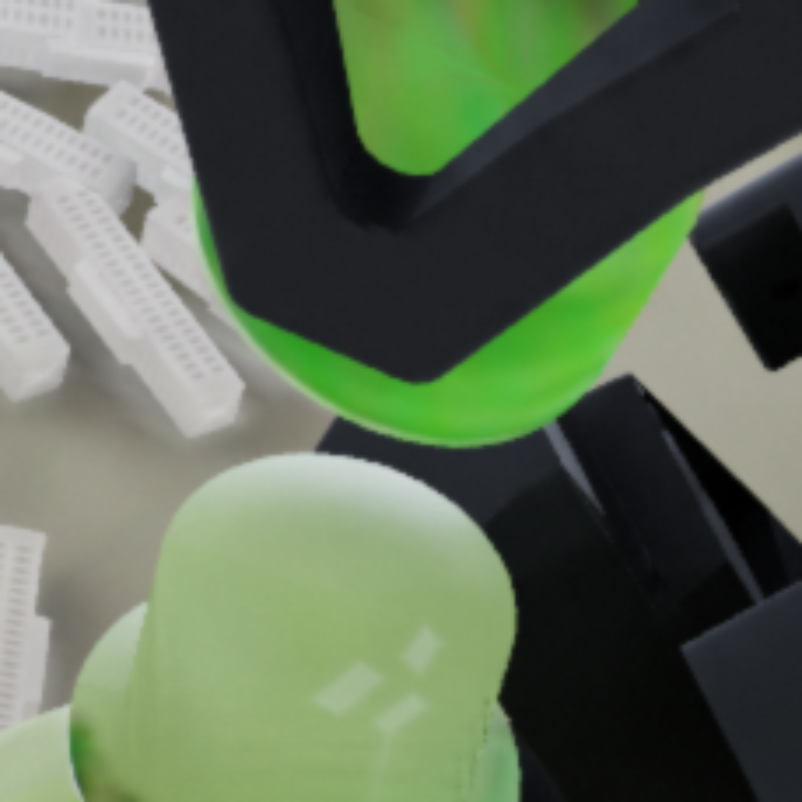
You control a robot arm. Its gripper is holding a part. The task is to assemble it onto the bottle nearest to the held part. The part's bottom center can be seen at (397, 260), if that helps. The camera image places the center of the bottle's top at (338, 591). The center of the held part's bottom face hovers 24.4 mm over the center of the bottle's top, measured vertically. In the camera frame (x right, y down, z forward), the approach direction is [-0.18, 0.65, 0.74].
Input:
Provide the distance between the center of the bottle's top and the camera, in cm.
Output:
72.5 cm

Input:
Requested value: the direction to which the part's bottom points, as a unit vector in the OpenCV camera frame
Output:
[-0.38, 0.56, 0.73]

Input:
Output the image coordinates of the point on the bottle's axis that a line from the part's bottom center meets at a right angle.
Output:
(410, 347)

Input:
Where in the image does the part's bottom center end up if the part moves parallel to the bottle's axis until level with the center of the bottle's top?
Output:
(326, 505)

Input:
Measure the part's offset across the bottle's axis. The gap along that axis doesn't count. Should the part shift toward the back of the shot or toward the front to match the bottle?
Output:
Toward the front

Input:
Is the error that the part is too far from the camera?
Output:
Yes

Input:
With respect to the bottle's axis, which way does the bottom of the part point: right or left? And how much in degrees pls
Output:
Left, 13 degrees

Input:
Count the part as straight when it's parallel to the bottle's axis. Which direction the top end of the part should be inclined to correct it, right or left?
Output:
It should be inclined to the left.
